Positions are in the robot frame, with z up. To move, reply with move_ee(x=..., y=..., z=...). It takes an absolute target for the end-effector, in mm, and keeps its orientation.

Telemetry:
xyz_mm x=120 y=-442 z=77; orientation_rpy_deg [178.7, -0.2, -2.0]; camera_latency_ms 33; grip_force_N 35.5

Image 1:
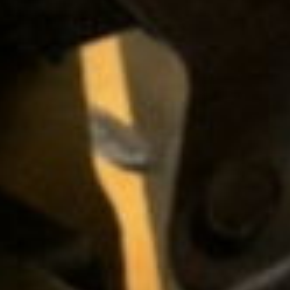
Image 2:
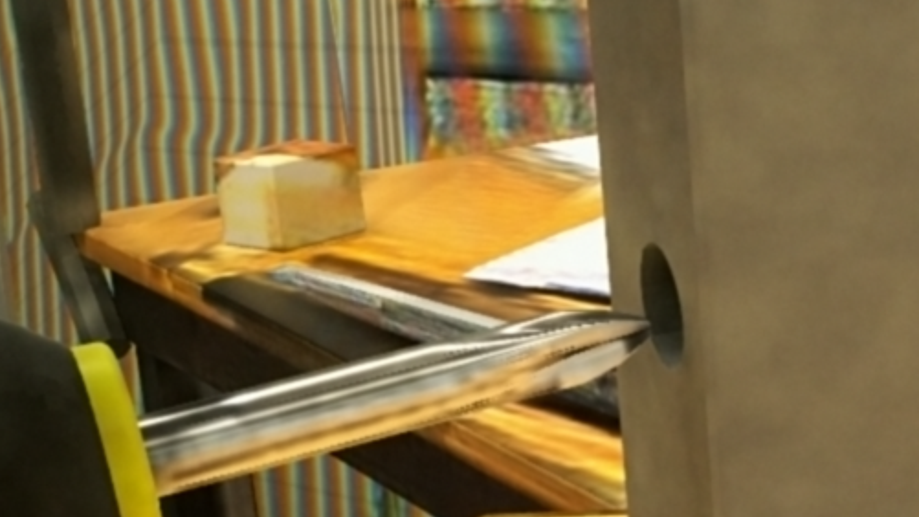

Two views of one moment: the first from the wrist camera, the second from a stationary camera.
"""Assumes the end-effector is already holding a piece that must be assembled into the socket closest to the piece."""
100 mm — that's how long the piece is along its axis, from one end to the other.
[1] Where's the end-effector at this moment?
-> x=120 y=-442 z=77
